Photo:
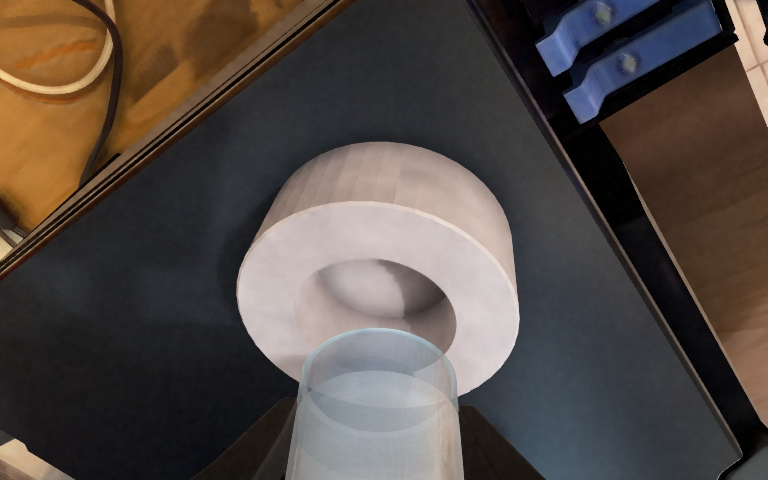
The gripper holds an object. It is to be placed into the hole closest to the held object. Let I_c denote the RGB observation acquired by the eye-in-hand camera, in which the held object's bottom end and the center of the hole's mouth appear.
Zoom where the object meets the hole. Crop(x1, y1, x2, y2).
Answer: crop(190, 80, 590, 480)
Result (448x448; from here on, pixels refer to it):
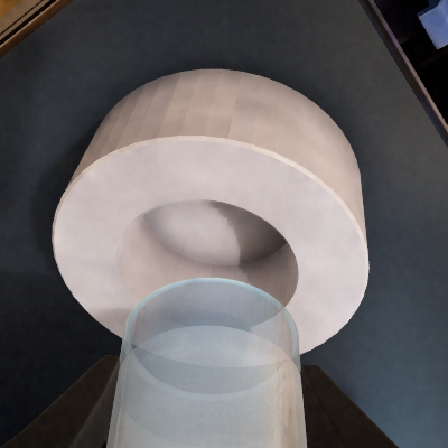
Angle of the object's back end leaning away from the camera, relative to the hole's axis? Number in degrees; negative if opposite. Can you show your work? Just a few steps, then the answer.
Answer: Leading end at (210, 342)
20 mm back along its center line: (207, 429)
If it were straight, that would be at (195, 434)
The difference has a component of 5.6 px toward the camera
At about 3.09 px/mm, that's 5.6 / 3.09 = 1.8 mm
Its back end leans asin(1.8 / 20) = 5° that way, so its leading end points away from the camera
Final answer: -5
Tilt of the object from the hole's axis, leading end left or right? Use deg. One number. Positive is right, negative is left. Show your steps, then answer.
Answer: Leading end at (210, 342)
20 mm back along its center line: (207, 429)
If it were straight, that would be at (195, 434)
The difference has a component of 11.1 px right
At about 5.72 px/mm, that's 11.1 / 5.72 = 1.9 mm
Its back end leans asin(1.9 / 20) = 5° that way, so its leading end points left
Final answer: -5
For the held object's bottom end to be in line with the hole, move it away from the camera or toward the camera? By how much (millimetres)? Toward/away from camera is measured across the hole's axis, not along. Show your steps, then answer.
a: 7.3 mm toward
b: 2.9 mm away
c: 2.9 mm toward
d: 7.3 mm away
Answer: Leading end at (210, 342), hole at (206, 270)
Gap along the axis ≈ 12.2 mm
Pushed straight in, it lands at (218, 296)
Its miss has a component of 23.3 px away from the camera
Scale that way ≈ 3.21 px/mm
Offset = 23.3 / 3.21 = 7.3 mm
Final answer: a
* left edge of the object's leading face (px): (123, 332)
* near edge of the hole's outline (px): (217, 201)
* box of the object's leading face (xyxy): [123, 275, 298, 398]
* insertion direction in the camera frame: [0.13, -0.60, 0.79]
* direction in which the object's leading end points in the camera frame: [0.02, -0.54, 0.84]
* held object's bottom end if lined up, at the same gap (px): (197, 315)
